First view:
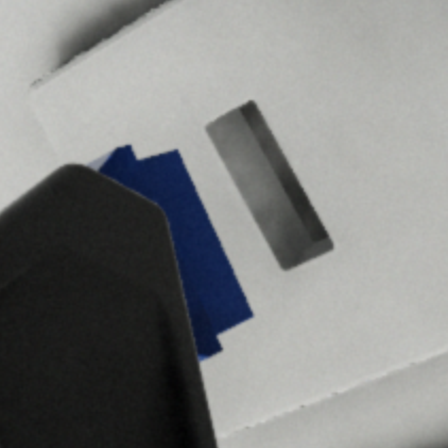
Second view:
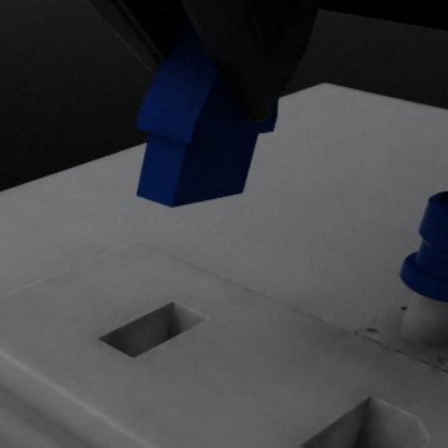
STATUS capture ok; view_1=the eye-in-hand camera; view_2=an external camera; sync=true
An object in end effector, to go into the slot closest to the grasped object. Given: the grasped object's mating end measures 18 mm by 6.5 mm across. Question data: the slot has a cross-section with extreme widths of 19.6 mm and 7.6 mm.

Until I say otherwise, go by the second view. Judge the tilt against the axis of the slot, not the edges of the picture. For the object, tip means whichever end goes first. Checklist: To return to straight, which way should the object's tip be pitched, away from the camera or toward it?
The tip should be pitched 8° away from the camera.
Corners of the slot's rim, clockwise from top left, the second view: (97, 338), (173, 301), (209, 318), (133, 357)
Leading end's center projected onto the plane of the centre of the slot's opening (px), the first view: (281, 175)
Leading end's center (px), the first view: (191, 243)
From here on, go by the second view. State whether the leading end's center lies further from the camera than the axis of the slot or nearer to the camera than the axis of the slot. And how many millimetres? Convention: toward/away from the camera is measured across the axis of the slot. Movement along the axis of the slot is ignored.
1.0 mm nearer
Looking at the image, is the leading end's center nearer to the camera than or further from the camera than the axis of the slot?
Nearer
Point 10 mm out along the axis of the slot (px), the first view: (233, 211)
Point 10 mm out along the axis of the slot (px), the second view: (163, 275)
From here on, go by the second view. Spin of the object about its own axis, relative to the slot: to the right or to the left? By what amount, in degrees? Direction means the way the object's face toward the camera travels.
0°
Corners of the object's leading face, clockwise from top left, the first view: (131, 174), (177, 148), (254, 316), (204, 338)
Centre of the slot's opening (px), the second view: (154, 328)
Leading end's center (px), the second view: (190, 194)
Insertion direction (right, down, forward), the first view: [0.49, -0.16, 0.86]
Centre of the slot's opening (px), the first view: (267, 185)
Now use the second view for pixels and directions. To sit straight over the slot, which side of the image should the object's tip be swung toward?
Right
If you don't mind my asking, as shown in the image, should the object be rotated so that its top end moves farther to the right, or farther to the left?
Its top end should move 3° farther to the left.
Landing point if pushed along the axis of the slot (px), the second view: (166, 332)
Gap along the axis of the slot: 24.6 mm
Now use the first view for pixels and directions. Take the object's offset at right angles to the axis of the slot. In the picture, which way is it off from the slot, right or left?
right
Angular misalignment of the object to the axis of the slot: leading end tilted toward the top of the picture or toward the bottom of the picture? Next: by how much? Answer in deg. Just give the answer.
6° down
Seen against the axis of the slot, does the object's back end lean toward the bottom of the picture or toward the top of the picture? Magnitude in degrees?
6° up
